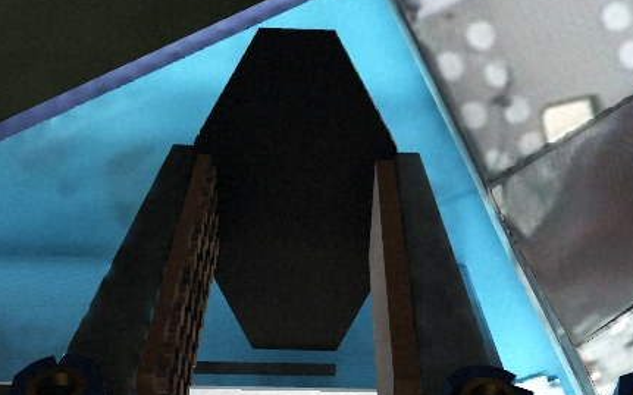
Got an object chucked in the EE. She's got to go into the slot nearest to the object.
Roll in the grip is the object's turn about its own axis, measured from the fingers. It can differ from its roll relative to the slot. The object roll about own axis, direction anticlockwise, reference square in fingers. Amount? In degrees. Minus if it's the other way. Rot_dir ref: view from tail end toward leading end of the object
-1
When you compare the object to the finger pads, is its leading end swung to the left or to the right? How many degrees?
right, 1 degree
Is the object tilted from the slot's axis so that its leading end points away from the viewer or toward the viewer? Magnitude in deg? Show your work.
If it were straight, the object would be seen about 66° from end-on
It's seen about 49° from end-on
Its tail end leans 66 - 49 = 17° toward the viewer, so its leading end points away from the viewer
Answer: away, 17 degrees
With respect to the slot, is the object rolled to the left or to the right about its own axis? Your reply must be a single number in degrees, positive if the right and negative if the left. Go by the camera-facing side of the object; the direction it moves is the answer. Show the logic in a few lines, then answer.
Across its leading end, its midline runs from [249, 346] to [339, 348]
Matched to the slot, that would run from [249, 345] to [339, 349]
So it's rolled about 1° to the right
Answer: 1
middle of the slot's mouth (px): [243, 368]
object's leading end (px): [294, 347]
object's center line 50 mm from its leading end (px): [296, 111]
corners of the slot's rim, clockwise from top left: [154, 360], [336, 363], [335, 376], [147, 373]
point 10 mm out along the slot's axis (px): [242, 319]
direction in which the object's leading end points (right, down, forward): [-0.04, 0.88, 0.48]
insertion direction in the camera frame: [-0.01, 0.98, 0.21]
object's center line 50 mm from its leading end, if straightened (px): [294, 88]
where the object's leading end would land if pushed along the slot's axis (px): [294, 367]
